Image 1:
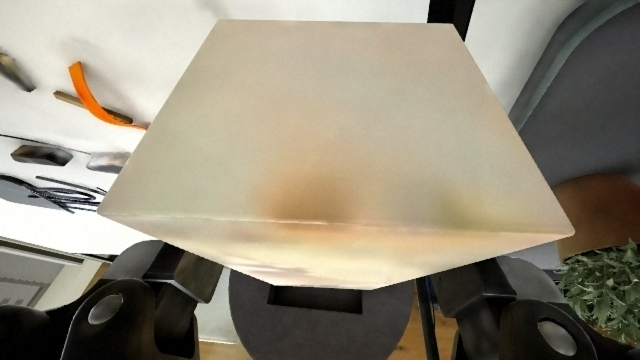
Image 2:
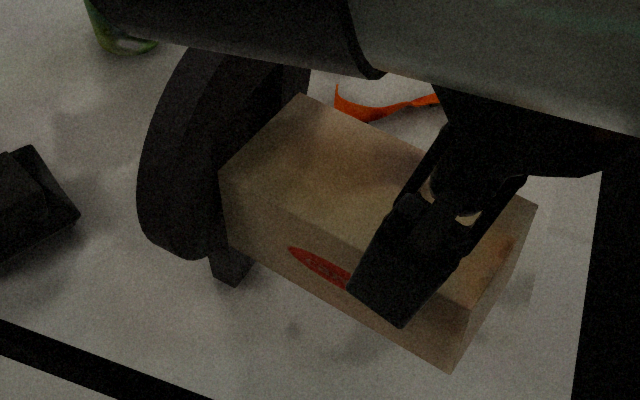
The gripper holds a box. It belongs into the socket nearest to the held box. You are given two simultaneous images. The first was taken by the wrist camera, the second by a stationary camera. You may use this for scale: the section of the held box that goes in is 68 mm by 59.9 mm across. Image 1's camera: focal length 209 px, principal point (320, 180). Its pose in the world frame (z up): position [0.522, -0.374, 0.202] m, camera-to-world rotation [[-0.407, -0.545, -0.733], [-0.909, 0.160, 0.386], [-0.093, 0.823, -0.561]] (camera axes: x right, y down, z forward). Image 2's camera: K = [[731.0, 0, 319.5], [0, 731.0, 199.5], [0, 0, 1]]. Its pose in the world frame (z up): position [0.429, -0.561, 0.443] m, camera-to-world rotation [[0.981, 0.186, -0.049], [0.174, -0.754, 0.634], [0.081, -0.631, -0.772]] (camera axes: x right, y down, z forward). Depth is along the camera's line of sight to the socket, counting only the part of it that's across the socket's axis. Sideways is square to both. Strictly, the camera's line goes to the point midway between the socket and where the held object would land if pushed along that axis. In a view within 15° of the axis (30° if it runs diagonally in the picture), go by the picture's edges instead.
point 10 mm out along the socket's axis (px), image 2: (264, 145)
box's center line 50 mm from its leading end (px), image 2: (341, 211)
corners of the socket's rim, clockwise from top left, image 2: (283, 57), (279, 138), (213, 217), (210, 137)
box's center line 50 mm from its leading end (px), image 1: (325, 221)
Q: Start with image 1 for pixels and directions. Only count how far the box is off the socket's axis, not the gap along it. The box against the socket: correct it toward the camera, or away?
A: toward the camera
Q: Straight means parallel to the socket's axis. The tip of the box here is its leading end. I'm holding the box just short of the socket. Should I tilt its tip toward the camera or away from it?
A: Toward the camera.
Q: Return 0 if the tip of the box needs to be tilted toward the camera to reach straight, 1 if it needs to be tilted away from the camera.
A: 0
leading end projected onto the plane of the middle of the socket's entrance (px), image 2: (243, 159)
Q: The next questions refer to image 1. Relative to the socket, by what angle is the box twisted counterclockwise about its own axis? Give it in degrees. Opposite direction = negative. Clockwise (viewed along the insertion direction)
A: 3
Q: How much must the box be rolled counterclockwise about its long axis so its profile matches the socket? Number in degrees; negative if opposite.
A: -3
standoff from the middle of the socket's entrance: 12.1 mm
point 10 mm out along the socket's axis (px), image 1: (316, 260)
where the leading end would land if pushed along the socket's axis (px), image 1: (325, 248)
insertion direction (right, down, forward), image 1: [0.11, 0.57, 0.82]
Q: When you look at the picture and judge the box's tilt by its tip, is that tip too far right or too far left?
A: The tip is too far left.
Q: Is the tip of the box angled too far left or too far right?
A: Too far left
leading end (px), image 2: (262, 168)
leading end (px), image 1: (323, 243)
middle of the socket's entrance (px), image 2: (248, 138)
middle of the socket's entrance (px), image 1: (317, 263)
